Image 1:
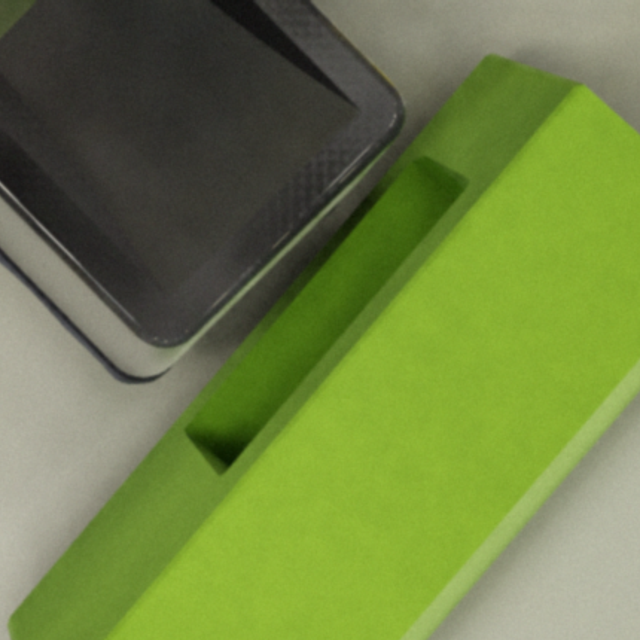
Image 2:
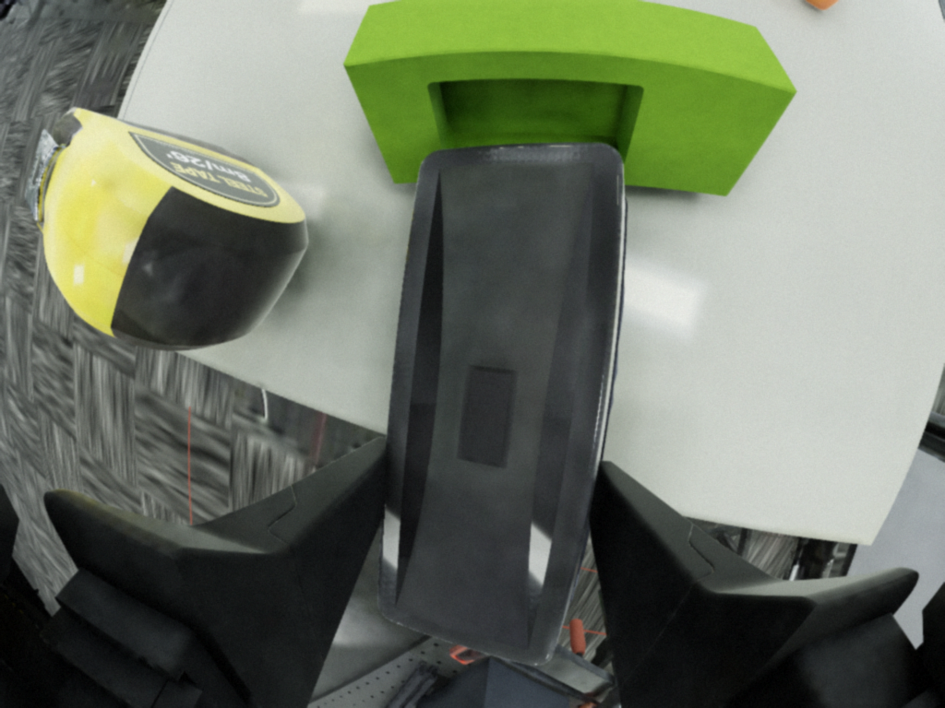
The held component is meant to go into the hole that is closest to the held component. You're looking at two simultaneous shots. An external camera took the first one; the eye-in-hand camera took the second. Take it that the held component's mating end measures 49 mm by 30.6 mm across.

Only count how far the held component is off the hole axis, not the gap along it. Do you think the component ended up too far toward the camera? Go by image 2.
No

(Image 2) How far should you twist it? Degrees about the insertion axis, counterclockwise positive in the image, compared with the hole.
-14

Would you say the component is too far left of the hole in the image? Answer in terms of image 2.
Yes

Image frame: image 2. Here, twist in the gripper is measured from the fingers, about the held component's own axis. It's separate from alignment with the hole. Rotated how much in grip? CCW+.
+19°

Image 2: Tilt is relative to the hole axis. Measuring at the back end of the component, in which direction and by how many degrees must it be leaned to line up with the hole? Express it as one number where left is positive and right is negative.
-6°

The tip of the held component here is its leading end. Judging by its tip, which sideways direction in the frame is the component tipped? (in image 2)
Right

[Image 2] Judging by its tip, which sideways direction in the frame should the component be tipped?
Left

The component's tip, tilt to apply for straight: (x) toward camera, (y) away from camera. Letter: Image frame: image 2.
y

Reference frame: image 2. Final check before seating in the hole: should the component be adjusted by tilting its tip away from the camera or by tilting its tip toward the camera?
It should be adjusted by tilting its tip 14° away from the camera.

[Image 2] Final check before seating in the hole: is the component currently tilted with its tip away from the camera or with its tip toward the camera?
It is tilted with its tip 14° toward the camera.
